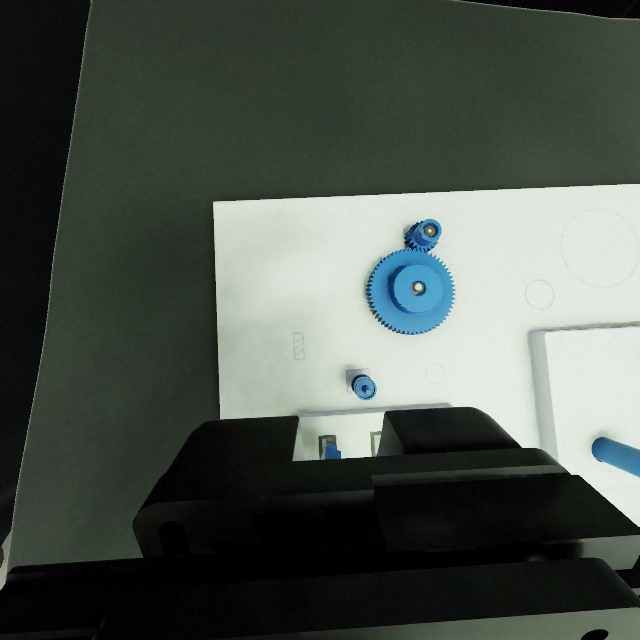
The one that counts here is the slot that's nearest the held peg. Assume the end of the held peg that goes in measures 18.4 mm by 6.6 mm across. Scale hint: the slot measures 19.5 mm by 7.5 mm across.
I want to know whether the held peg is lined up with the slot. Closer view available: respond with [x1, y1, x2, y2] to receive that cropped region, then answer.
[270, 400, 370, 500]
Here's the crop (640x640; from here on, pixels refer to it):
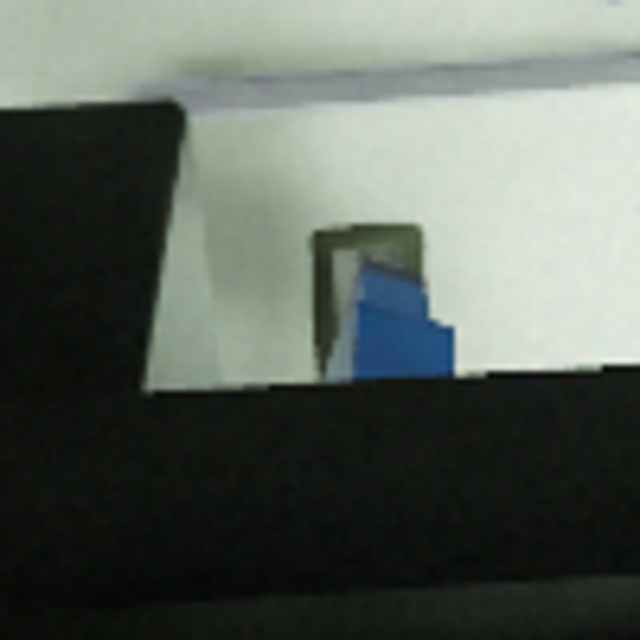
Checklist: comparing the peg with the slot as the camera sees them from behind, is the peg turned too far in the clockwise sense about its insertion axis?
Yes
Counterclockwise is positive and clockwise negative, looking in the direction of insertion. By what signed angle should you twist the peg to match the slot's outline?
+20°
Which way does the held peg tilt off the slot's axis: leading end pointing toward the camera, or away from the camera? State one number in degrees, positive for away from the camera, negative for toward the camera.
-8
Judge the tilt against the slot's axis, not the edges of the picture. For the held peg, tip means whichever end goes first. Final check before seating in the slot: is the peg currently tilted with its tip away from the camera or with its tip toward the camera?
It is tilted with its tip 8° toward the camera.
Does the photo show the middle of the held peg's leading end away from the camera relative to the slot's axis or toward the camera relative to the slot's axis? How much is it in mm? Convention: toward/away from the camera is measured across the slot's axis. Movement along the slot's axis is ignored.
toward, 5 mm
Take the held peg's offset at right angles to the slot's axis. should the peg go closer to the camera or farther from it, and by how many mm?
farther from the camera, 5 mm
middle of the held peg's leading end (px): (366, 350)
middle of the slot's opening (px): (373, 342)
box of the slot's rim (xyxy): [332, 246, 413, 439]
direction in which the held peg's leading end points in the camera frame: [-0.02, -0.09, 1.00]
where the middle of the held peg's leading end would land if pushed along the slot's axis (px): (360, 296)
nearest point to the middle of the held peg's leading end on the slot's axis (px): (379, 399)
